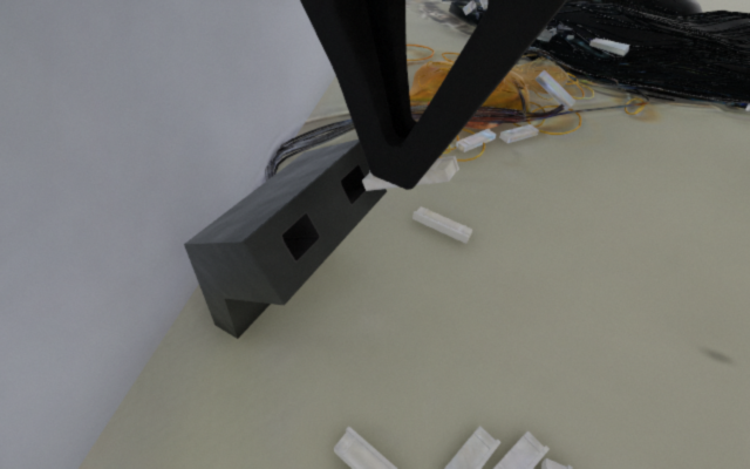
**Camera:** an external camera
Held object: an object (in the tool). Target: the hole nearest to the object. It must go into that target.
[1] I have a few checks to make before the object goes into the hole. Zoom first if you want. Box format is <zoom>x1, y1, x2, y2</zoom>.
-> <zoom>320, 90, 480, 250</zoom>
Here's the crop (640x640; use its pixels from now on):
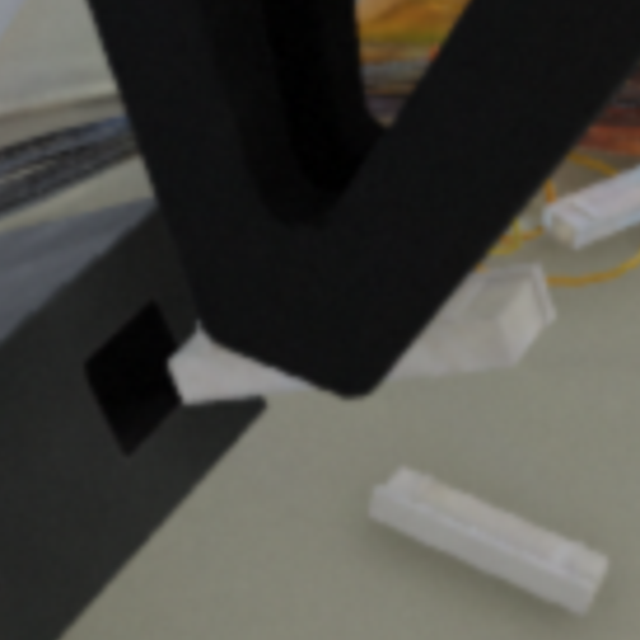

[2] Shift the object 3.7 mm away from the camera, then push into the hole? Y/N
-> No. Tilt the object's back end 3° toward the camera, pivoting on its leading end. Turn it 2° counterclockwise, as seen from its back end. Then make that move, and slide it straight in.

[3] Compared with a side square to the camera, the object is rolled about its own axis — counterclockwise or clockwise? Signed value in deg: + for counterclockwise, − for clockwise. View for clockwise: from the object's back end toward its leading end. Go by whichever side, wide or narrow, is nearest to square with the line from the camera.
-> 23
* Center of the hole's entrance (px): (140, 377)
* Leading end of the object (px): (190, 359)
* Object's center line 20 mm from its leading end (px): (397, 331)
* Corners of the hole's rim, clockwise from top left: (79, 366), (154, 296), (196, 387), (125, 460)
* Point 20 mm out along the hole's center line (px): (322, 350)
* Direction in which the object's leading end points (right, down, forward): [-0.81, 0.03, 0.58]
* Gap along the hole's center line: 9.1 mm
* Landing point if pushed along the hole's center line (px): (111, 371)
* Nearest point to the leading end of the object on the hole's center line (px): (218, 365)
